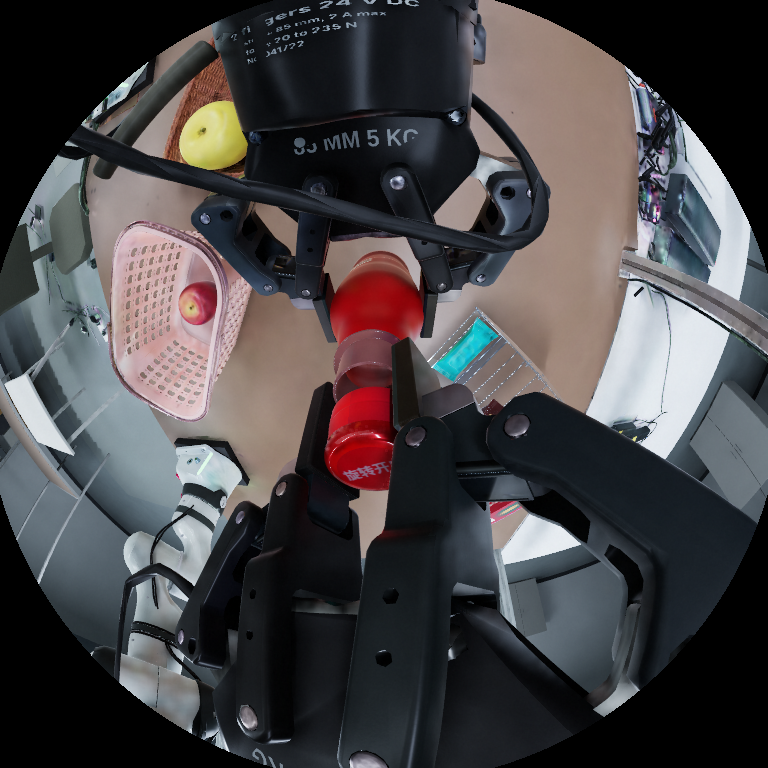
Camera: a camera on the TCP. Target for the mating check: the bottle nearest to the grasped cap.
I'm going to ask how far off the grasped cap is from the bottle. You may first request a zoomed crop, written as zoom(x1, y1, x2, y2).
zoom(280, 310, 470, 500)
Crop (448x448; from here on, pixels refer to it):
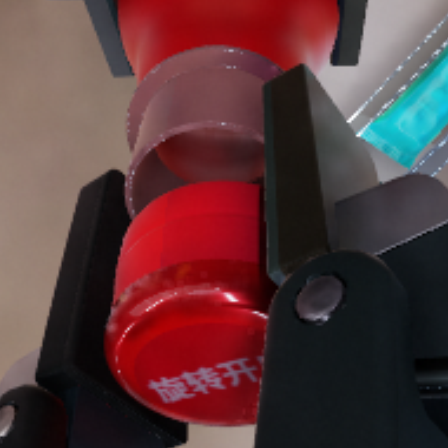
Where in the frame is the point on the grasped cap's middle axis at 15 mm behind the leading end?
(222, 348)
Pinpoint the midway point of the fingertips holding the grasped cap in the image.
(223, 174)
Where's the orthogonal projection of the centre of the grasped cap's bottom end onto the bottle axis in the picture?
(211, 214)
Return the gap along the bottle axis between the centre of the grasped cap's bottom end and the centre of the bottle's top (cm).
0.29 cm
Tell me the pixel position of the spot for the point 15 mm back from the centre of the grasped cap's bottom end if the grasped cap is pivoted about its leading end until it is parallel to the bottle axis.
(221, 342)
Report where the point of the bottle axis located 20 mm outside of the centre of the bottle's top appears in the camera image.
(203, 310)
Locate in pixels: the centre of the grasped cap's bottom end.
(225, 259)
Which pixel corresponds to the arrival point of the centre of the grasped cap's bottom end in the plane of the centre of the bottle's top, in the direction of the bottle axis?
(226, 246)
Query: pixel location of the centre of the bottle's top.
(212, 200)
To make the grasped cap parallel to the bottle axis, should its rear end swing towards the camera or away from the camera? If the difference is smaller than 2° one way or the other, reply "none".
towards
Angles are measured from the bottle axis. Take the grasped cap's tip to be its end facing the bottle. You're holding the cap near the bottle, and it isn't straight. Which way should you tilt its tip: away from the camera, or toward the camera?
away
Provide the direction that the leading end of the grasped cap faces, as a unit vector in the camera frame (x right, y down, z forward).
[0.01, -0.61, 0.79]
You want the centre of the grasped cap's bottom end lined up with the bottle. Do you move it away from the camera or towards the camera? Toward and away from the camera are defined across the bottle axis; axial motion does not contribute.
towards
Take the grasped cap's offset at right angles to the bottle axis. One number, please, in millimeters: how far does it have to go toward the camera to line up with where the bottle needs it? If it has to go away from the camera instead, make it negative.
+7.6 mm
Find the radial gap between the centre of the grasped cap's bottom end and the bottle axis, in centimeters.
0.80 cm
